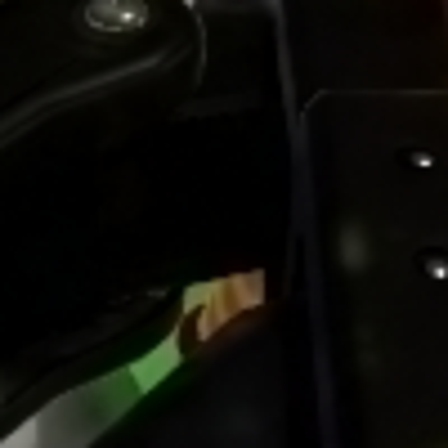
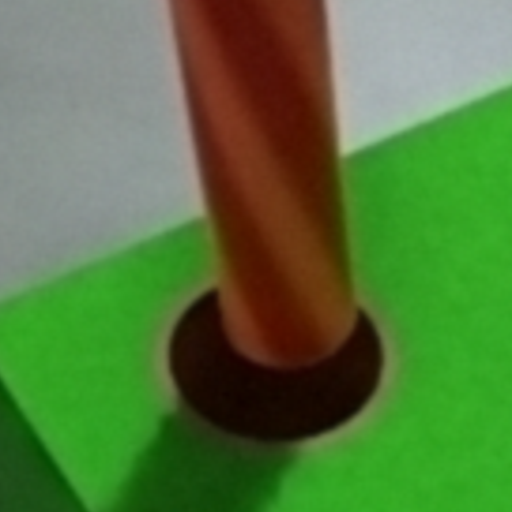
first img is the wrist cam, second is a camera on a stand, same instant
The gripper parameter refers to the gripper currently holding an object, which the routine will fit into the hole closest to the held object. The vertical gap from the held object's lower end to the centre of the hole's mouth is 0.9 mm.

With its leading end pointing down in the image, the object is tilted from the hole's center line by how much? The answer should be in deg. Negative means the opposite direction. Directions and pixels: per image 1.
4
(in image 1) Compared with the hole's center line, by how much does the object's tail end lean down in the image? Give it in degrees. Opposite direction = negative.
-4
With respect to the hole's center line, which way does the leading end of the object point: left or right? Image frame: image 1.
Right
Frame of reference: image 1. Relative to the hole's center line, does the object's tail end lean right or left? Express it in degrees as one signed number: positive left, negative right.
7
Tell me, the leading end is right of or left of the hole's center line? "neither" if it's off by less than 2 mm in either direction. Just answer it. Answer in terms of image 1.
neither
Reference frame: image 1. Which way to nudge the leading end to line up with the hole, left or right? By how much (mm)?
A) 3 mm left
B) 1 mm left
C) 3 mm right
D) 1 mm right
B
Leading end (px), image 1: (221, 327)
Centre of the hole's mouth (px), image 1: (214, 339)
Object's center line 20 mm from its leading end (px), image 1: (233, 303)
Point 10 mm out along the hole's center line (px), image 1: (227, 331)
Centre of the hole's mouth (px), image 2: (275, 355)
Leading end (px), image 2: (290, 320)
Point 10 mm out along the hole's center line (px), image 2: (280, 253)
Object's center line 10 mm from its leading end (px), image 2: (275, 211)
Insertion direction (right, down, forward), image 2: [-0.02, 0.59, 0.80]
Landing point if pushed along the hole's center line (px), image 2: (290, 329)
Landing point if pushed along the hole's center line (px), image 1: (219, 328)
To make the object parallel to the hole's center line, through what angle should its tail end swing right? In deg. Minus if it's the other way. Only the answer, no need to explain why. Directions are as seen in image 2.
7
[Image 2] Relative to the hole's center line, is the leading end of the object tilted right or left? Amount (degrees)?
7° right
